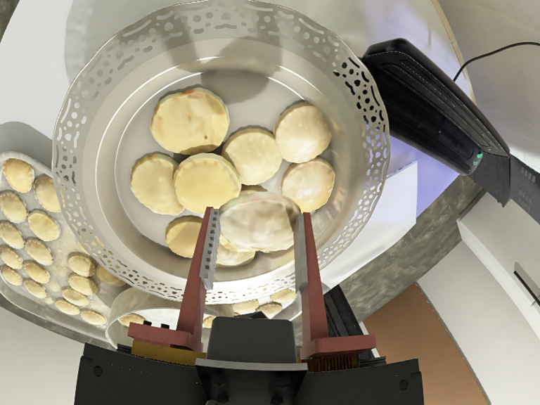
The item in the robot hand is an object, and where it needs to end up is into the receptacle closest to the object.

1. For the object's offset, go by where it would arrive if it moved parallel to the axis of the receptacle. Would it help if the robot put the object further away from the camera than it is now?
Yes
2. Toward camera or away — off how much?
11.6 mm toward the camera.
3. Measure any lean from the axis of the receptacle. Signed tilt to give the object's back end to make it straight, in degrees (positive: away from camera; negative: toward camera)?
-10°
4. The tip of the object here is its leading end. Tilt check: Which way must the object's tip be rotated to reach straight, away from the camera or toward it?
The tip must be rotated 10° away from the camera.
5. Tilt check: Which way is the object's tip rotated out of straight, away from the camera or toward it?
The tip is rotated 10° toward the camera.
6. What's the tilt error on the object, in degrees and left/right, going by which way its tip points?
15° right
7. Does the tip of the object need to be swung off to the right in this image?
No.
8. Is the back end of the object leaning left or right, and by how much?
Left, 15°
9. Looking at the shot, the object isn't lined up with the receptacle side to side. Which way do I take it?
Left
